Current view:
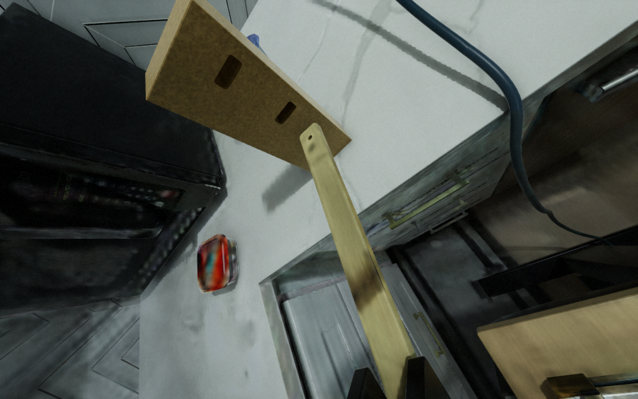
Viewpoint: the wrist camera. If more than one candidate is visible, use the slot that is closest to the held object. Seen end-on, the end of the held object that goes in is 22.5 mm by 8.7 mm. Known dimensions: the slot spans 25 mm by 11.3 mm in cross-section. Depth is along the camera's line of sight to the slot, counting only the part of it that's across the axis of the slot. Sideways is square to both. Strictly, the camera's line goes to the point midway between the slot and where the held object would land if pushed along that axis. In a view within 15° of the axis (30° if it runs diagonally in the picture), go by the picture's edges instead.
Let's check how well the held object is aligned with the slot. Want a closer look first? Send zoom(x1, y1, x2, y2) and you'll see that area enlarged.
zoom(250, 100, 370, 220)
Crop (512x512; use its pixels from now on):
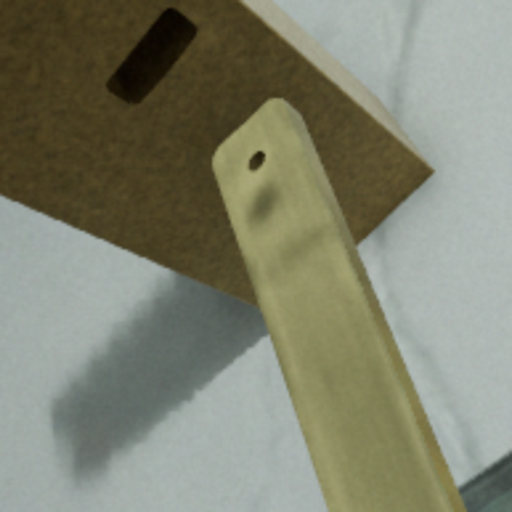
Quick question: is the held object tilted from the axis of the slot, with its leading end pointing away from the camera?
yes
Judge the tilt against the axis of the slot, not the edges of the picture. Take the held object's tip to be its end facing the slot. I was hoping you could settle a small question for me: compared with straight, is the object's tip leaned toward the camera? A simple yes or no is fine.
No
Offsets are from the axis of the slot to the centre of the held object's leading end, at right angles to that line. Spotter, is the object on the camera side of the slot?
No
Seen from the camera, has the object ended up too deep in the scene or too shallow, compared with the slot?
Too deep
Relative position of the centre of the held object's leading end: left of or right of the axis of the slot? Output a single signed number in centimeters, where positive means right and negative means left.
1.12
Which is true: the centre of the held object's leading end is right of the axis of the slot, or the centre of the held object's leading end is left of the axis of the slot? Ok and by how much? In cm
1.12 cm right
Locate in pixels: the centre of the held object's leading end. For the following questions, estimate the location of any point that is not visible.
(253, 131)
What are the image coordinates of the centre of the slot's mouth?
(152, 58)
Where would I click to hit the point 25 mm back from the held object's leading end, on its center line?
(281, 203)
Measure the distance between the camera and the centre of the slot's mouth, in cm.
22.3 cm
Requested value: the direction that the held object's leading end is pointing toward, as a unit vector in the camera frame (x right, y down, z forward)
[-0.26, -0.81, 0.53]
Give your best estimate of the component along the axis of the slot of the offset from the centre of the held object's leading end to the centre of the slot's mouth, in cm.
2.98
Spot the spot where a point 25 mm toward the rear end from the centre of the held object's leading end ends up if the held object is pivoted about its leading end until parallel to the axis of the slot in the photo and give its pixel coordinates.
(299, 202)
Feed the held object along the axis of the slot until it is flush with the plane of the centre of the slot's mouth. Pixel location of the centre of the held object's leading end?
(205, 55)
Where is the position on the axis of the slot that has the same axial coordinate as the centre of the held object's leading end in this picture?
(198, 136)
